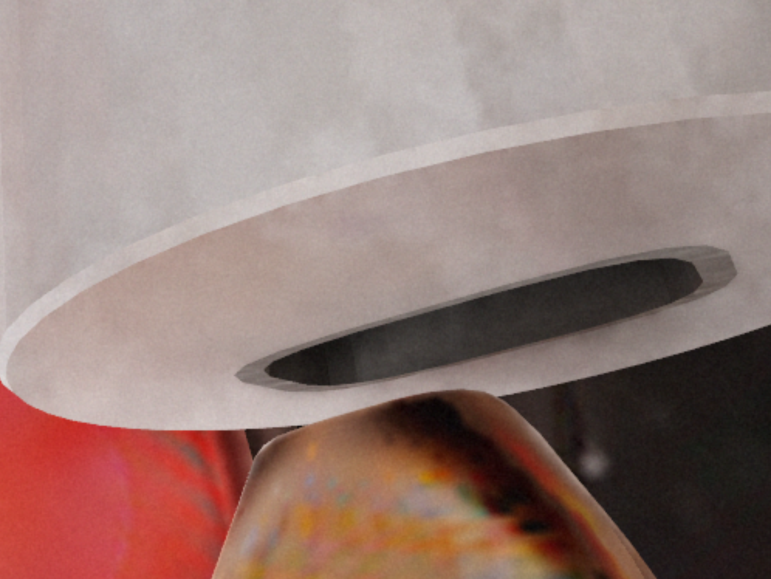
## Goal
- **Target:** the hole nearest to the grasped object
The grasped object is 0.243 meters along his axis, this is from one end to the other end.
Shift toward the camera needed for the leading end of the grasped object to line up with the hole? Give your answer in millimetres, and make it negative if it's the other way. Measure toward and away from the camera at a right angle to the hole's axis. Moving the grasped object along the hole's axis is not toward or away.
-2

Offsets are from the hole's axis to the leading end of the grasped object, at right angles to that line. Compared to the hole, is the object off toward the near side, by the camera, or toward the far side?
Toward the near side, 2 mm.

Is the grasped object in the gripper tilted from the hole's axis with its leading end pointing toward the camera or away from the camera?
away

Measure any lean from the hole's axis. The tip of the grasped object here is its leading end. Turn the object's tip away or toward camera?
toward
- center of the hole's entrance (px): (475, 331)
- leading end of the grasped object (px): (392, 432)
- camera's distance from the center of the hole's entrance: 6.4 cm
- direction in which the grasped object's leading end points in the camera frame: [-0.05, -0.78, 0.62]
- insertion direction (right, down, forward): [-0.14, -0.89, 0.42]
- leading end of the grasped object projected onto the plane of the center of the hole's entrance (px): (375, 345)
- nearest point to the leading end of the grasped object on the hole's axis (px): (496, 417)
